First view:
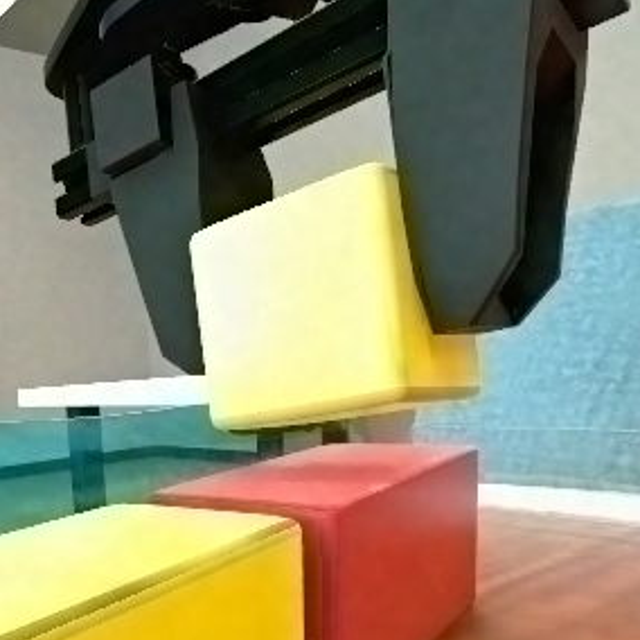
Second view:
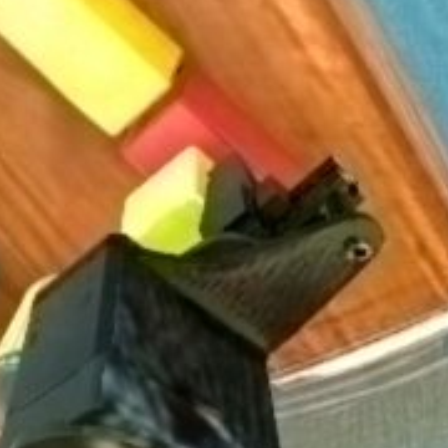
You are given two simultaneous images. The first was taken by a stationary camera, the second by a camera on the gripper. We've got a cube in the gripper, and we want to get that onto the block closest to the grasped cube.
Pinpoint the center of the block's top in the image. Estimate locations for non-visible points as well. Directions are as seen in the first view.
[330, 466]

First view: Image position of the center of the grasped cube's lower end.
[346, 415]

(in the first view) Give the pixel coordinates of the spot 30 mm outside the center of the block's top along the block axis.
[327, 271]

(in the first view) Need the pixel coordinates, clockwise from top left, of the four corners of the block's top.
[138, 493], [327, 442], [483, 444], [335, 507]

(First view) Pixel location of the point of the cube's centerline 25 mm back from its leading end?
[327, 245]

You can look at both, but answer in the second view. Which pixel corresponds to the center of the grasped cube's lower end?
[190, 201]

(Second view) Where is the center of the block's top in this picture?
[217, 188]

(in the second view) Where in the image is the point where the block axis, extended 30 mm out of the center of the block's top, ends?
[207, 244]

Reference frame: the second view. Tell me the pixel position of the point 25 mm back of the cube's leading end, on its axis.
[190, 246]

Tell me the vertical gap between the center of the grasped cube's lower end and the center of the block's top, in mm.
8.5 mm

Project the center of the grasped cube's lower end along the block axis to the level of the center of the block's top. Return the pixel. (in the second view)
[193, 186]

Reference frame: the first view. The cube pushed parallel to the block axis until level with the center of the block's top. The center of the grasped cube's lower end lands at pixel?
[347, 472]

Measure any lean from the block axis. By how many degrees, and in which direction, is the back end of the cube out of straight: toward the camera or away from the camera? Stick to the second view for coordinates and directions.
4°, toward the camera

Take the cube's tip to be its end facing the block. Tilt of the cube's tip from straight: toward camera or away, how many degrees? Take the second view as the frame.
Away, 4°

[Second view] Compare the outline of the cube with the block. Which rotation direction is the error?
Clockwise

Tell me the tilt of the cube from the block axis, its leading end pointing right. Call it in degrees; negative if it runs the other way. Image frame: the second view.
-7

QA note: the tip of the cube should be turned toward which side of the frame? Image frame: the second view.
Right

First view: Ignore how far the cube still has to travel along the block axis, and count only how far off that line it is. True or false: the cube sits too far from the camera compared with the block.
False

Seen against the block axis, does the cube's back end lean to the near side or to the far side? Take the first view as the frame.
Far side

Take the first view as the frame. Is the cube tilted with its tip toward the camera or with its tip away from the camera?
It's tilted 6° with its tip toward the camera.
